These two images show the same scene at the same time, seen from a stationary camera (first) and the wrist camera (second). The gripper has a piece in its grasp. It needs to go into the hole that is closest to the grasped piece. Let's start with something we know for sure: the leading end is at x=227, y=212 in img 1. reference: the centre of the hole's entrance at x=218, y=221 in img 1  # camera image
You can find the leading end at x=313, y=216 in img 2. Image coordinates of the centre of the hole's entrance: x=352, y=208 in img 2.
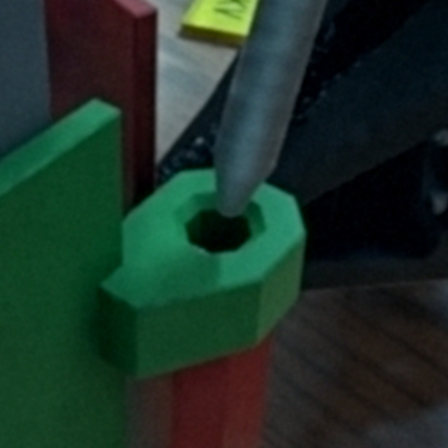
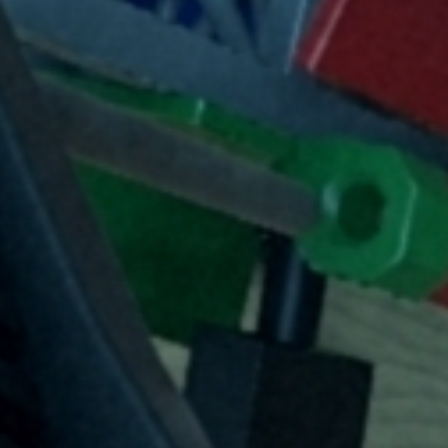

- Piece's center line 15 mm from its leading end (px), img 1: x=269, y=71
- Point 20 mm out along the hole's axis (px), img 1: x=228, y=56
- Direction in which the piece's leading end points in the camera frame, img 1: [-0.30, 0.91, 0.30]
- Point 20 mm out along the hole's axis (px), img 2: x=240, y=163
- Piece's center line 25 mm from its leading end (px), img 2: x=226, y=182
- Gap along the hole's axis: 4 mm
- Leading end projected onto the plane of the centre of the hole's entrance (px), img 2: x=334, y=224
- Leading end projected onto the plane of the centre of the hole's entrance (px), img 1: x=225, y=242

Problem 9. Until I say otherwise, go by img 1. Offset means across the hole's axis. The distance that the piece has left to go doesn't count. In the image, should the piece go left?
Yes

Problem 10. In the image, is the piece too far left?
No

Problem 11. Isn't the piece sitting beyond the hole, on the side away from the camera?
No

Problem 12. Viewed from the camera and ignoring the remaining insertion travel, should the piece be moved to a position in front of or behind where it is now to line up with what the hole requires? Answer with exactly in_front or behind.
behind

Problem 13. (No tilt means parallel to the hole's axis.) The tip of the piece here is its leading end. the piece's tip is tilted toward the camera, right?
yes

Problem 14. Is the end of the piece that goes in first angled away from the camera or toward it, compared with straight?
toward
